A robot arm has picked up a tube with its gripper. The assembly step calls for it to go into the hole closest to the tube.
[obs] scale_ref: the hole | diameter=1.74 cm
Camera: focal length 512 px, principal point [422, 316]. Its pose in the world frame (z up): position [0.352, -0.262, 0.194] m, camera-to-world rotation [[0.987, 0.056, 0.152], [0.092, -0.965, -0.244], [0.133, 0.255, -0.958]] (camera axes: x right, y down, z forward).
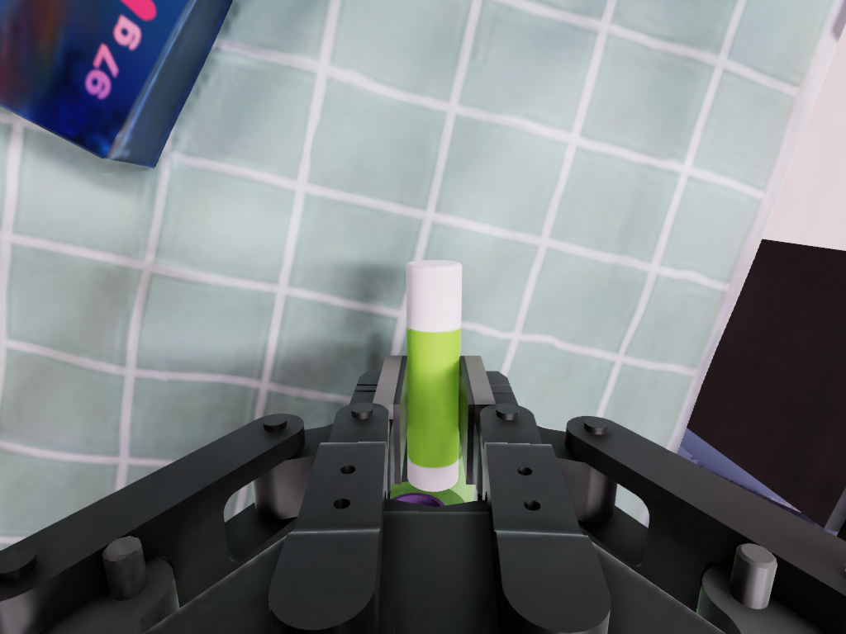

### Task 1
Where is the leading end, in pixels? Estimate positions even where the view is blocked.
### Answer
[432, 478]

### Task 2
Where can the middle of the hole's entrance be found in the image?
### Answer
[414, 511]

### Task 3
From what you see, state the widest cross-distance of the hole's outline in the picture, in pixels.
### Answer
56 px

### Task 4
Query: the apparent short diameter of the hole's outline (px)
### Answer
35 px

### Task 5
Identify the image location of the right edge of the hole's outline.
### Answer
[442, 511]

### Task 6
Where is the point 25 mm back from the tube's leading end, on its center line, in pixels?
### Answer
[433, 406]

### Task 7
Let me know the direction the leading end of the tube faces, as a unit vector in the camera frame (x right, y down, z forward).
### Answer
[0.00, 0.97, 0.22]

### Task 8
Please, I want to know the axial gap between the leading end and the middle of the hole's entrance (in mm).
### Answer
7 mm

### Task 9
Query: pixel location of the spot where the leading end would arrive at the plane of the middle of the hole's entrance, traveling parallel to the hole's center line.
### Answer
[432, 498]

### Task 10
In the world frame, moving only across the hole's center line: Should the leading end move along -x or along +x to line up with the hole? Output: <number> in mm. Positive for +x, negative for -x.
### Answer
-7

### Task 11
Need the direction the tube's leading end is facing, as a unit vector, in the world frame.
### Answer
[0.09, -1.00, 0.04]

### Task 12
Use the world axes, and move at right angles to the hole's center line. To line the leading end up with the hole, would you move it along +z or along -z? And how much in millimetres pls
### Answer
+z, 6 mm

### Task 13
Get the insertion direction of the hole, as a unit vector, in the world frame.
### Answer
[0.09, -1.00, 0.00]

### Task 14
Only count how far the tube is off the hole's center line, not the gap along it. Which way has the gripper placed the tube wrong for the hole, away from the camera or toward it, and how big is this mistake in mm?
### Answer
Away from the camera, 7 mm.

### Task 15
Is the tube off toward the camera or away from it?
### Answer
away

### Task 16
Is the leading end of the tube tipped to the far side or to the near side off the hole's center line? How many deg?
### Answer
near side, 2°

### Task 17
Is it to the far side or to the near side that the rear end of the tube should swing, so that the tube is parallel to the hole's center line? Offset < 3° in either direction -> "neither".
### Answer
neither
